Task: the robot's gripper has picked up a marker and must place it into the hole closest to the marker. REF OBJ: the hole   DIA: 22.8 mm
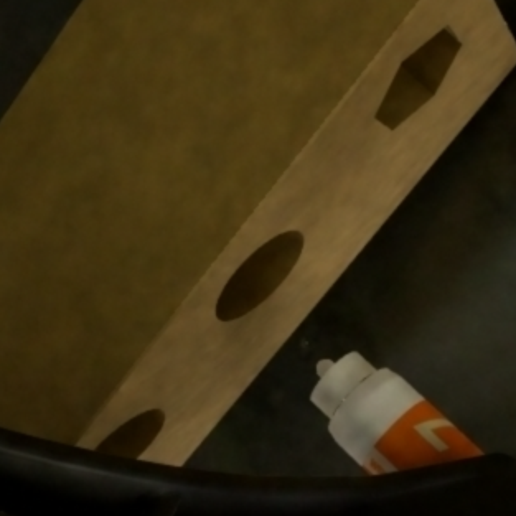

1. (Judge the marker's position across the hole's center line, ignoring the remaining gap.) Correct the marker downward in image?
No

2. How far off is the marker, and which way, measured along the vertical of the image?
3.9 mm toward the bottom

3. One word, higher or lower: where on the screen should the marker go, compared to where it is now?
higher

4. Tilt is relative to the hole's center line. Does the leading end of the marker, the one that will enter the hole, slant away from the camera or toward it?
away

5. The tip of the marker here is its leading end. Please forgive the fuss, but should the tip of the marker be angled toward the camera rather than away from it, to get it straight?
Yes

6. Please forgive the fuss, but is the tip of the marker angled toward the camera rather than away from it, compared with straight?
No
